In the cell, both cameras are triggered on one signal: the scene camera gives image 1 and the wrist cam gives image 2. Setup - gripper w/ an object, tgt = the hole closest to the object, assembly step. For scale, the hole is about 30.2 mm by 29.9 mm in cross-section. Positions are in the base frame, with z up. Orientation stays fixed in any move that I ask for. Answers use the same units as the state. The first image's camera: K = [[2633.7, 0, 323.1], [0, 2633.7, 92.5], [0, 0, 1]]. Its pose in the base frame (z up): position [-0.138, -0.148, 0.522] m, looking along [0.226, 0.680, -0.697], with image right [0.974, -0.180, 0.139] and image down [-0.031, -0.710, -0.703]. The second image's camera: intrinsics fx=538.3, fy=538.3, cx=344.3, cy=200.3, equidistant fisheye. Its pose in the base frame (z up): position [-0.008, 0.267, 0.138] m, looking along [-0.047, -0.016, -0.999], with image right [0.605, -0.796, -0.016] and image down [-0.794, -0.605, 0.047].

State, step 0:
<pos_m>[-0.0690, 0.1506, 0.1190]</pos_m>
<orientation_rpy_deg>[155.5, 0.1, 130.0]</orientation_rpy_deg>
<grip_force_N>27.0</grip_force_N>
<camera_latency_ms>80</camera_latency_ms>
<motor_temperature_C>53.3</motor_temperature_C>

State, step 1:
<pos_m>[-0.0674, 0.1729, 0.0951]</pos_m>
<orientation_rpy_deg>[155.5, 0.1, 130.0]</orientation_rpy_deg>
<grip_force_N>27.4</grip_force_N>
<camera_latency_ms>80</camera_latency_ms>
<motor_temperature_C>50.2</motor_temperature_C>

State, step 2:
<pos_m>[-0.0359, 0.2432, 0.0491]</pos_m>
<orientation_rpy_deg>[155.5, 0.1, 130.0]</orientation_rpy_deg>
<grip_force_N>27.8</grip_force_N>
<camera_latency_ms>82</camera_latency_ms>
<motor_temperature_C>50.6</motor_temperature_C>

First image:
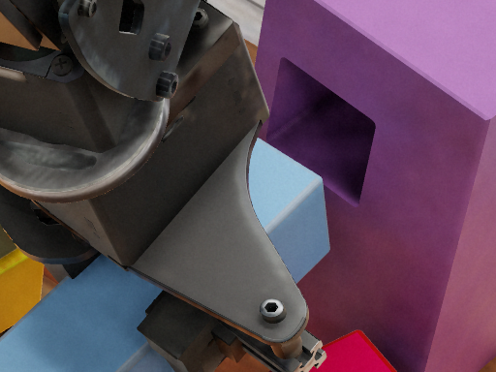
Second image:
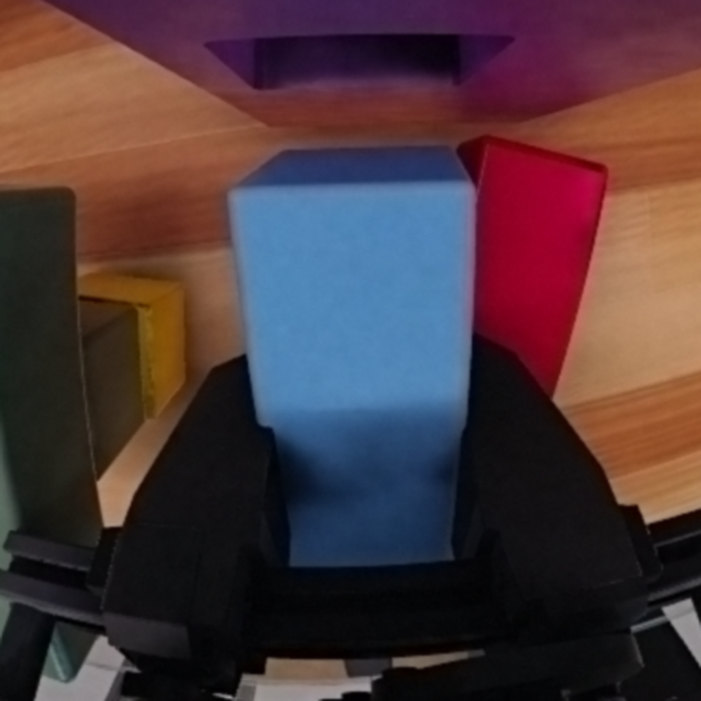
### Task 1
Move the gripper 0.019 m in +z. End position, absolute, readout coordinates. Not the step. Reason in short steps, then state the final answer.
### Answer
Now at [-0.0359, 0.2432, 0.0491]
Move by [0.0000, 0.0000, 0.0190]
x: -0.0359 + 0.0000 = -0.0359
y: 0.2432 + 0.0000 = 0.2432
z: 0.0491 + 0.0190 = 0.0681
Answer: [-0.0359, 0.2432, 0.0681]
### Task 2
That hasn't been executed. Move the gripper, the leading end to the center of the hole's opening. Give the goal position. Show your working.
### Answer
Now at [-0.0359, 0.2432, 0.0491]
Move by [0.0087, 0.0066, 0.0108]
x: -0.0359 + 0.0087 = -0.0272
y: 0.2432 + 0.0066 = 0.2498
z: 0.0491 + 0.0108 = 0.0599
Answer: [-0.0272, 0.2498, 0.0599]
